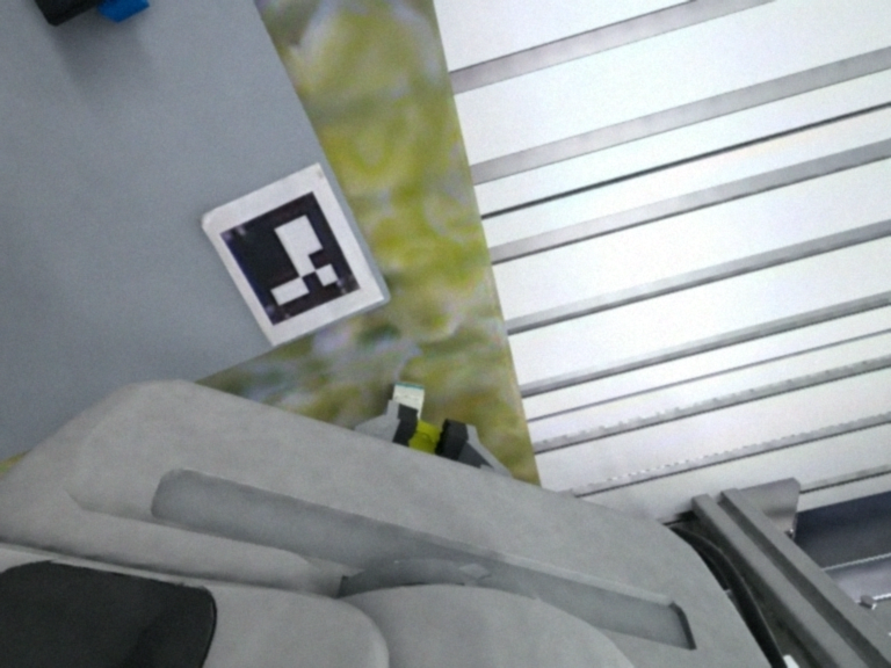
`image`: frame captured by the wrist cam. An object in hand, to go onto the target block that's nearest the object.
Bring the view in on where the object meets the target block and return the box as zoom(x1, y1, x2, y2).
zoom(360, 370, 480, 490)
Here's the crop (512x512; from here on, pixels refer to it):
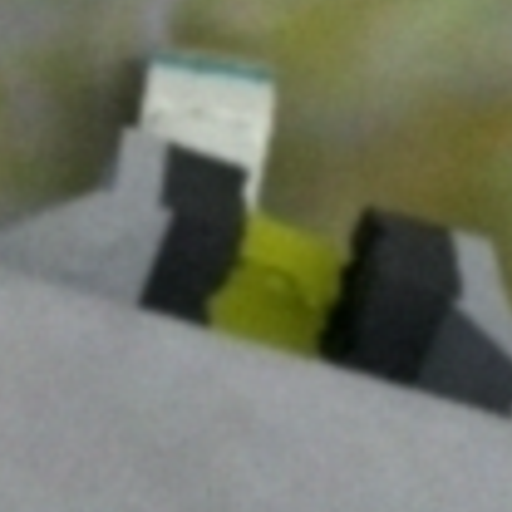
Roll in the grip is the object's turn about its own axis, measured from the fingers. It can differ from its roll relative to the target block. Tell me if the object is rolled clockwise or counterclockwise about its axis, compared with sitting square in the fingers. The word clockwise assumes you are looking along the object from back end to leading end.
clockwise
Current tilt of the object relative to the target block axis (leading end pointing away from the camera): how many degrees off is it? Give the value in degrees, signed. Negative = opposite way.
0.3
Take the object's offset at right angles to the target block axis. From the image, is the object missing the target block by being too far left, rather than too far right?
No
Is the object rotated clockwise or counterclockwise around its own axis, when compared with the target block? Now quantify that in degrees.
17.4° clockwise
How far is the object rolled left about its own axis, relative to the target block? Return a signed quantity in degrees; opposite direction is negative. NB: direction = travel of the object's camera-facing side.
-17.4
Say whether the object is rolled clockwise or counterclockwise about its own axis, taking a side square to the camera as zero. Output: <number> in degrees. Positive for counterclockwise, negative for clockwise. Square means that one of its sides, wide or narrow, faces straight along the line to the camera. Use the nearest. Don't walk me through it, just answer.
-26.1
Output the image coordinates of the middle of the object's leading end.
(251, 277)
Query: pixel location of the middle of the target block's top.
(191, 200)
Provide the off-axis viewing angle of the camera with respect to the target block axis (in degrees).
30.5
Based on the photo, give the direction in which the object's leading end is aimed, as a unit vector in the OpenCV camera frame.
[-0.04, -0.32, 0.95]
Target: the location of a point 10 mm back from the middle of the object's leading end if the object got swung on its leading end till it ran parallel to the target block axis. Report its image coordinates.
(249, 327)
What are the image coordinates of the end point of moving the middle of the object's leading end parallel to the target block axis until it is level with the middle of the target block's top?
(255, 204)
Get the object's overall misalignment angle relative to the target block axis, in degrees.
0.5
